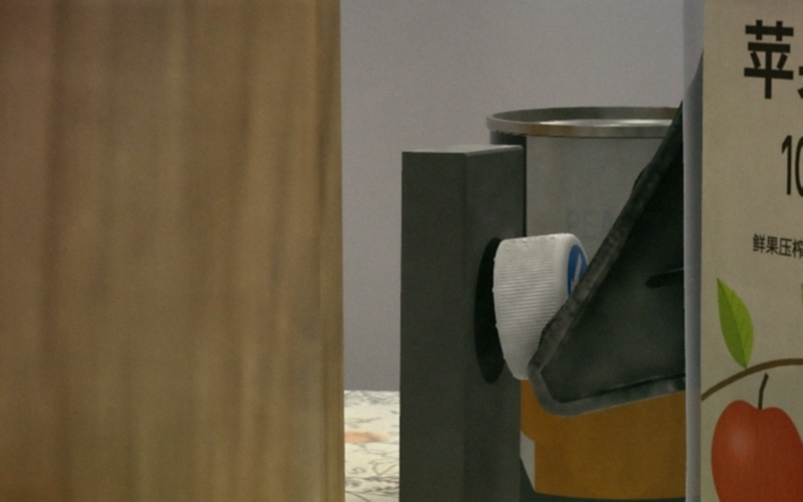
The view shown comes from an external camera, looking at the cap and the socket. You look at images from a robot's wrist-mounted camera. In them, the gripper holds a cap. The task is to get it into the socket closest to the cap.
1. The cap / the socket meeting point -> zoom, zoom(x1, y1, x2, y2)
zoom(350, 170, 660, 480)
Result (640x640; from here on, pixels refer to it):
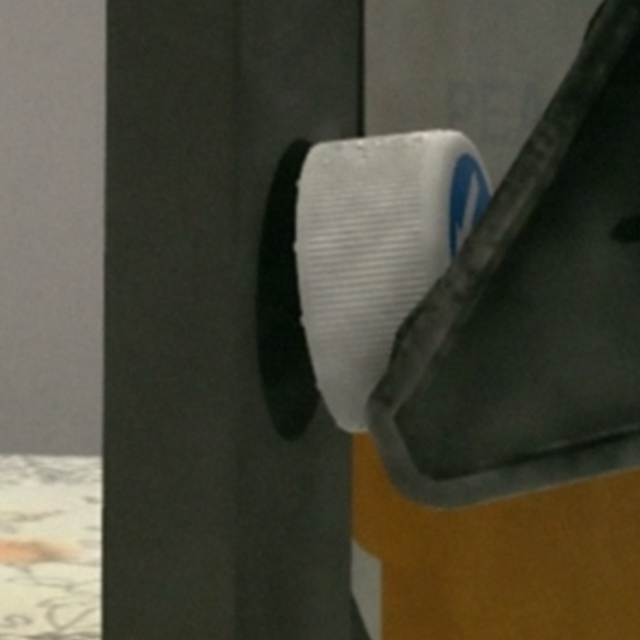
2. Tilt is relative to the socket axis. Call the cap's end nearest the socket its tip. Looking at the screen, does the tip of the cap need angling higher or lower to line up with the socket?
Higher
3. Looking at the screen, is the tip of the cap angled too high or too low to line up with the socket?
Too low
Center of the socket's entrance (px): (296, 289)
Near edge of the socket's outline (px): (256, 288)
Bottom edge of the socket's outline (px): (291, 441)
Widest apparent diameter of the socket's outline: 303 px
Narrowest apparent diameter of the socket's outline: 78 px
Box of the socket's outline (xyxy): [256, 138, 335, 440]
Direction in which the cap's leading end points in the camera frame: [-0.95, 0.11, 0.28]
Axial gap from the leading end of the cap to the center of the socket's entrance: 0.004 m
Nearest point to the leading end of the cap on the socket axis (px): (334, 290)
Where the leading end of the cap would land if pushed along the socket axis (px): (296, 286)
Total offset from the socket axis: 0.000 m
